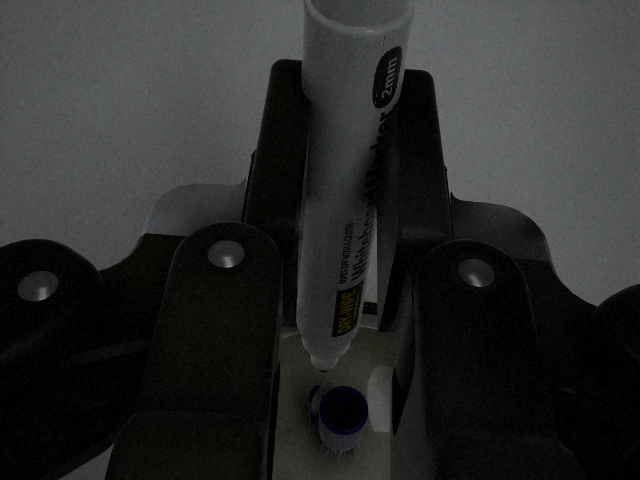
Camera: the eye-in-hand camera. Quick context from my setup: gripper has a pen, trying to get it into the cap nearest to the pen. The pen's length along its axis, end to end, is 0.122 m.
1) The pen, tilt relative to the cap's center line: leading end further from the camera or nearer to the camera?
nearer

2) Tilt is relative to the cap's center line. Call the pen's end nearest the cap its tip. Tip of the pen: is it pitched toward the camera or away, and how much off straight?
Toward, 4°
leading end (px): (323, 369)
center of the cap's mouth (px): (343, 409)
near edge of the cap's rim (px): (341, 430)
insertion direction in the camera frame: [-0.02, 0.52, 0.85]
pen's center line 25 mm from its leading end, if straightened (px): (325, 333)
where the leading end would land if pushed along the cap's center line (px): (320, 406)
